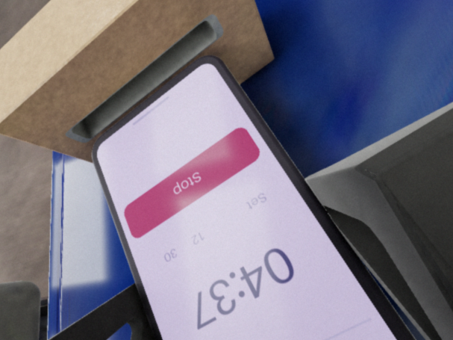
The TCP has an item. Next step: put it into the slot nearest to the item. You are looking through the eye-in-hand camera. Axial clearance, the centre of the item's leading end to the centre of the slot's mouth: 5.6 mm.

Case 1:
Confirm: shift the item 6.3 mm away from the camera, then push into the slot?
Not yet. That move goes the wrong way. Shift the item 6.3 mm toward the camera. Then guide it straight in.

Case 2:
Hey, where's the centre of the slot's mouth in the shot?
(141, 85)

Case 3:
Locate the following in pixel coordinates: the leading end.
(150, 102)

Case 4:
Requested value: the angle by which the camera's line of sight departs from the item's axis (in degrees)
50°

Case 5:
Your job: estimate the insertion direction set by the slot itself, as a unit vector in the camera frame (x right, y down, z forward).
[-0.45, -0.81, 0.39]

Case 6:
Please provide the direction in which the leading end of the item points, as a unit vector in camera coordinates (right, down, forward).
[-0.45, -0.81, 0.39]

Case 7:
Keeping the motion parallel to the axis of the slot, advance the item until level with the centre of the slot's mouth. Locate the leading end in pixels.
(146, 93)

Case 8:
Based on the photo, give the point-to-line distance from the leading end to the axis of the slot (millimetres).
6.3 mm
